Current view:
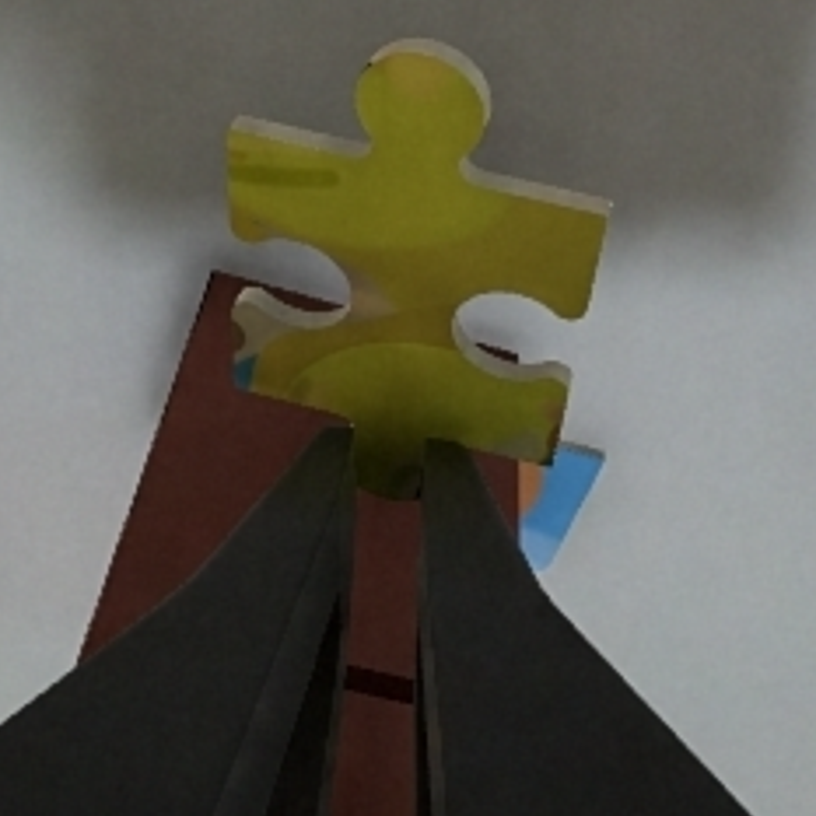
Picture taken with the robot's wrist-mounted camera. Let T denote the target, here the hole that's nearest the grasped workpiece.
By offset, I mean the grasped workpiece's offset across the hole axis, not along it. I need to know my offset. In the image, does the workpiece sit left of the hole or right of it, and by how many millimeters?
Left of it, 1.5 mm
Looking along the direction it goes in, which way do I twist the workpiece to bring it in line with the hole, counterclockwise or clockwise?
Twist it 10° counterclockwise.
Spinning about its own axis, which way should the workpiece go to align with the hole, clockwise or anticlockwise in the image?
It should go anticlockwise.
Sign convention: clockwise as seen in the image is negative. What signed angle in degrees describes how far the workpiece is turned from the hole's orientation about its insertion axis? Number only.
-10
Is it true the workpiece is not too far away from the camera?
Yes
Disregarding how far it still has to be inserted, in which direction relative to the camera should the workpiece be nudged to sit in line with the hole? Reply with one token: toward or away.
away
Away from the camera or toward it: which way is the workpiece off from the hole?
toward
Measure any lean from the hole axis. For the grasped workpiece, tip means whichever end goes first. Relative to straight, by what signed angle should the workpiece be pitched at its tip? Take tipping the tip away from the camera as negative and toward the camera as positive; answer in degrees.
+9°
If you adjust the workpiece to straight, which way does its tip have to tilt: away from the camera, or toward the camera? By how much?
Toward the camera, 9 degrees
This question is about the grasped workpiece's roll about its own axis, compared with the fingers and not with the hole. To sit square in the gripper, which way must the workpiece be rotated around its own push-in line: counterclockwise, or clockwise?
It must be rotated counterclockwise, by 13 degrees.
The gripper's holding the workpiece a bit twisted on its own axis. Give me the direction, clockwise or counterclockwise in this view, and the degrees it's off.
Clockwise, 13°
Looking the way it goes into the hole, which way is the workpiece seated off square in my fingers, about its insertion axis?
Clockwise
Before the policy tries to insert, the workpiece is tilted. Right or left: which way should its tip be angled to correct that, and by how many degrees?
Left, 11 degrees
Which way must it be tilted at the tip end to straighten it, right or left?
left
